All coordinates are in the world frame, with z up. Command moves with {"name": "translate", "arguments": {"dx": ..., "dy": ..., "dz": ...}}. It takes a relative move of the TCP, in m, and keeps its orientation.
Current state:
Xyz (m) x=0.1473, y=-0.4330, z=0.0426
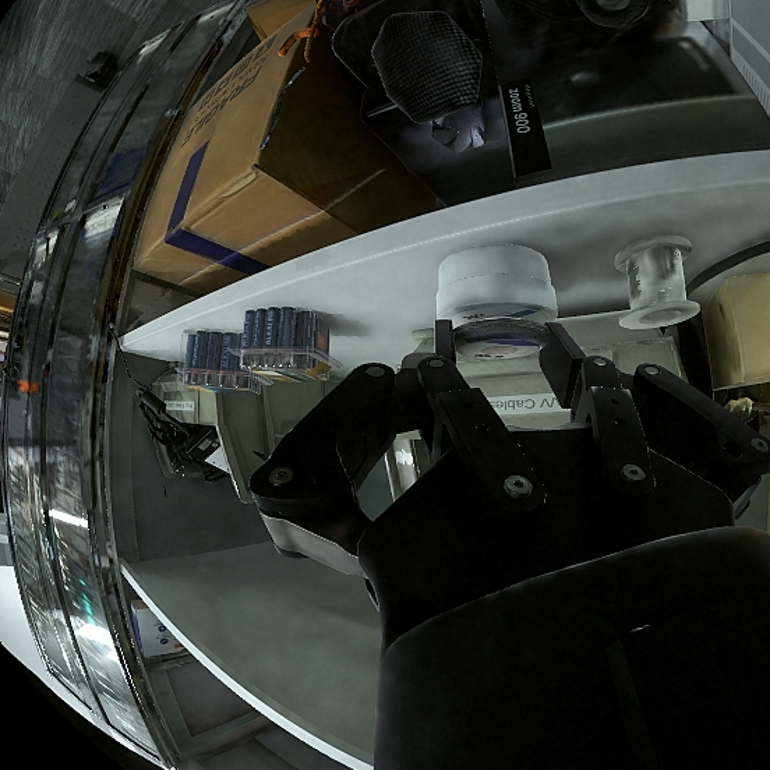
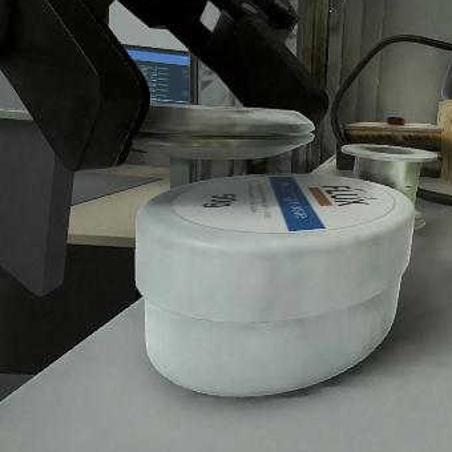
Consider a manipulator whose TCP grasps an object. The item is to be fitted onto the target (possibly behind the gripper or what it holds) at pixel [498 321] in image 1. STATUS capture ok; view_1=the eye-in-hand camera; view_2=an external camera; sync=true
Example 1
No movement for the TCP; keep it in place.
{"name": "translate", "arguments": {"dx": 0.0000, "dy": 0.0000, "dz": 0.0000}}
